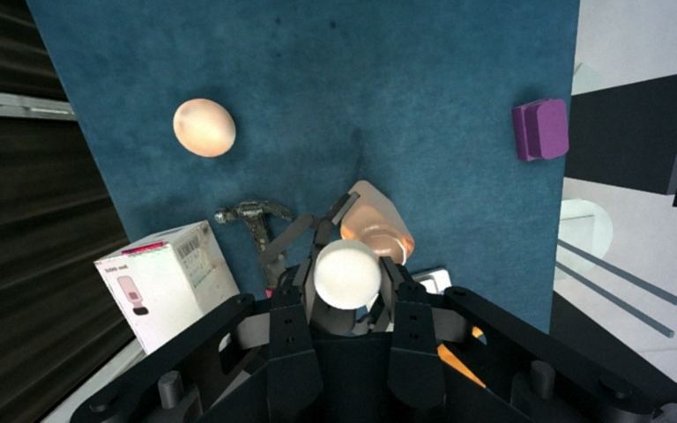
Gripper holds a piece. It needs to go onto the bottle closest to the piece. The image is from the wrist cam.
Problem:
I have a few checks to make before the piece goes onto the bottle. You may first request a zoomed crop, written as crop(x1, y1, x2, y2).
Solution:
crop(260, 180, 450, 370)
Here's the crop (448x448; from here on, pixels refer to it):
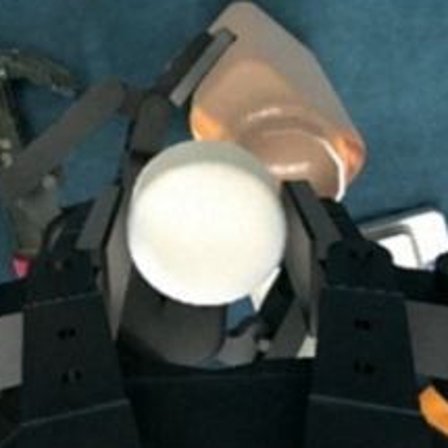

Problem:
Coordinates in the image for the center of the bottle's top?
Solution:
(286, 181)

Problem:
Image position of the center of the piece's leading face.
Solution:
(205, 207)

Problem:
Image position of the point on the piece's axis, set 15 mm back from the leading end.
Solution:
(207, 237)

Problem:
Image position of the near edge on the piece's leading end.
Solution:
(198, 138)

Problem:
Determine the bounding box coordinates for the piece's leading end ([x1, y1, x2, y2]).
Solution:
[131, 138, 279, 272]

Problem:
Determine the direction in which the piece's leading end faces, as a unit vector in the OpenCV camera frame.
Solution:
[0.01, -0.27, 0.96]

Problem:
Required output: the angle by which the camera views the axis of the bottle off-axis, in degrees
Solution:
27°

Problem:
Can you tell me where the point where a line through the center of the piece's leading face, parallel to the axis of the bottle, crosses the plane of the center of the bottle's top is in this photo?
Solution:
(207, 175)

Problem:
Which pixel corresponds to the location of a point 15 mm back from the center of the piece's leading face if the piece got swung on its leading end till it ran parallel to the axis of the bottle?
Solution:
(203, 237)

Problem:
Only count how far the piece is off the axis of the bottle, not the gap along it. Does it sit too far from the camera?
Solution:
No.

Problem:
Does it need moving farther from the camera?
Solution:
Yes.

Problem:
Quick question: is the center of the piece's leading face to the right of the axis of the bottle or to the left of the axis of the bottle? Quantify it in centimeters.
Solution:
left, 2.4 cm

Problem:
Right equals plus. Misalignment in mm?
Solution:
-24 mm
